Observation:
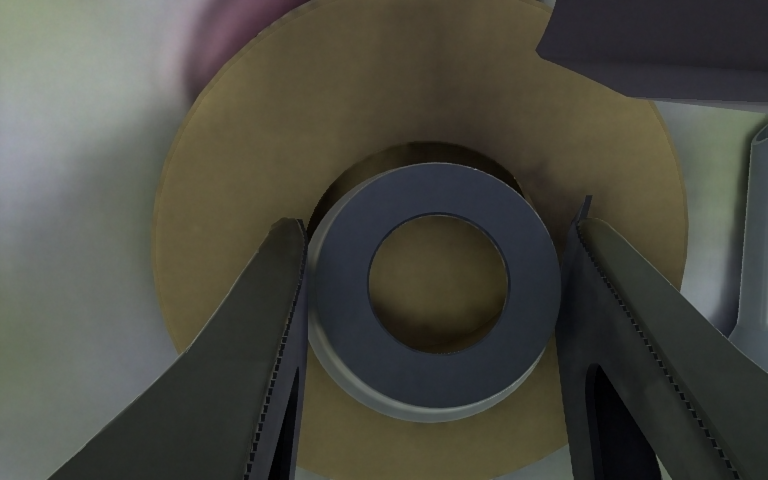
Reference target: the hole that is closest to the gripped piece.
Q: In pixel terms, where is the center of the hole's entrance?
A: (424, 260)
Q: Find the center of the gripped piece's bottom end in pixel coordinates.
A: (428, 291)
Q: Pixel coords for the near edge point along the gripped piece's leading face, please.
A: (386, 172)
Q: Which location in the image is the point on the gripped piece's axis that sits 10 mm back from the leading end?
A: (434, 286)
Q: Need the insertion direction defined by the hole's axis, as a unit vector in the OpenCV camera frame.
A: [-0.06, -0.31, 0.95]
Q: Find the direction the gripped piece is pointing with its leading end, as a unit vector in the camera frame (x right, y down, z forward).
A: [-0.03, 0.13, 0.99]
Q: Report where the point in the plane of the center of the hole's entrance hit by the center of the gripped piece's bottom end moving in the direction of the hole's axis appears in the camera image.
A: (420, 264)
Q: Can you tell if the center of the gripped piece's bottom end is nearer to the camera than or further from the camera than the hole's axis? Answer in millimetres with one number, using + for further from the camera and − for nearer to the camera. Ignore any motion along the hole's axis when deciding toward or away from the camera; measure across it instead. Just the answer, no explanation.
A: +0.3
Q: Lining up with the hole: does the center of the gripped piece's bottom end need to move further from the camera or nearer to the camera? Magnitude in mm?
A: 0.3 mm nearer
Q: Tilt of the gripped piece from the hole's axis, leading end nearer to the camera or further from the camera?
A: Further
